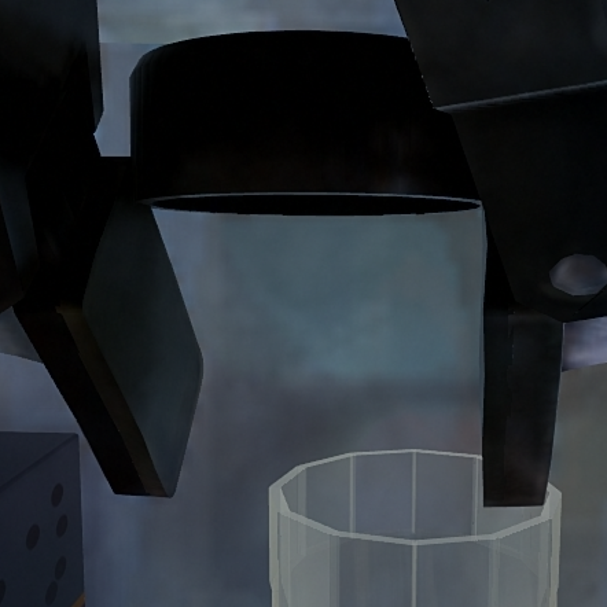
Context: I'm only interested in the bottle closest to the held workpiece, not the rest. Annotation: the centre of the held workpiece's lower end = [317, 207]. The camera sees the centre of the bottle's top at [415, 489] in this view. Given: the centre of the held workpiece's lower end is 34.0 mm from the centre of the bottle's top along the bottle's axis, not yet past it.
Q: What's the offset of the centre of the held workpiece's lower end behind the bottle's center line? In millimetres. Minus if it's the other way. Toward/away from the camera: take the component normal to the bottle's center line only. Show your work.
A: Lower end at [317, 207], bottle at [415, 489]
Gap along the axis ≈ 34.0 mm
Pushed straight on, it lands at [317, 498]
Its miss has a component of 9.2 px toward the viewer
Scale that way ≈ 2.68 px/mm
Offset = 9.2 / 2.68 = 3.4 mm
Answer: -3.4
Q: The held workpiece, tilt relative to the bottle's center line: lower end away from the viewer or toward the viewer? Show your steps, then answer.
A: Lower end at [317, 207]
10 mm back along its center line: [317, 118]
If it were straight, that would be at [317, 117]
The difference has a component of 0.7 px away from the viewer
At about 0.78 px/mm, that's 0.7 / 0.78 = 0.9 mm
Its top leans asin(0.9 / 10) = 5° that way, so its lower end points toward the viewer
Answer: toward
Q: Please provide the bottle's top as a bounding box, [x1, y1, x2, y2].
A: [269, 449, 559, 543]
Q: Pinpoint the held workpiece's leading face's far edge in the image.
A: [325, 218]
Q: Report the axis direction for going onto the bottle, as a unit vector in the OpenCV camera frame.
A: [-0.01, 0.99, 0.13]
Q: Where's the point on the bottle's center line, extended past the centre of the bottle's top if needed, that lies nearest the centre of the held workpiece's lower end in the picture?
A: [419, 208]
